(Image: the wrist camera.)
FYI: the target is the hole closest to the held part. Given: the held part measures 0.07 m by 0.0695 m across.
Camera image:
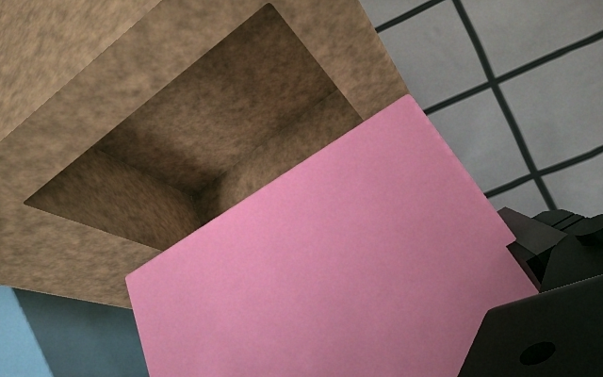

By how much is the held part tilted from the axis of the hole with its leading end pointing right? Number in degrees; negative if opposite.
-1
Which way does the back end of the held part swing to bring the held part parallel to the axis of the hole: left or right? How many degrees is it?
1 degree left
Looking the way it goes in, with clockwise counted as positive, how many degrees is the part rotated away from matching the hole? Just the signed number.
+4
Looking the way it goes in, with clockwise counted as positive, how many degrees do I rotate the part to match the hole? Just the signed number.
-4
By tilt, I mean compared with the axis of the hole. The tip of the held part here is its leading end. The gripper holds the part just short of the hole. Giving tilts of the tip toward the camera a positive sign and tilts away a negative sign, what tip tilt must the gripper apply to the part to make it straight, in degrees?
-3°
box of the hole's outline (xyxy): [21, 1, 387, 268]
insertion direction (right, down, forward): [-0.37, -0.76, 0.53]
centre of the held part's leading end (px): (319, 232)
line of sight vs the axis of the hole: 53 degrees
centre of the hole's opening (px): (234, 173)
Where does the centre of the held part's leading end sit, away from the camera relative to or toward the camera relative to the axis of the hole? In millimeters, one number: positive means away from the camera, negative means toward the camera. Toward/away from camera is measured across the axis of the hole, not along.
10
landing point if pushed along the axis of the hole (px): (289, 171)
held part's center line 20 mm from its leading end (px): (353, 301)
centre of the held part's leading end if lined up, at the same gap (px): (260, 239)
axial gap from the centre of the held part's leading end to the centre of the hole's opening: 22 mm
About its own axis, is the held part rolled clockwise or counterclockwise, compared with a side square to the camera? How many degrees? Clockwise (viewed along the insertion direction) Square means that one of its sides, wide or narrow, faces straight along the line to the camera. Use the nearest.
12 degrees counterclockwise
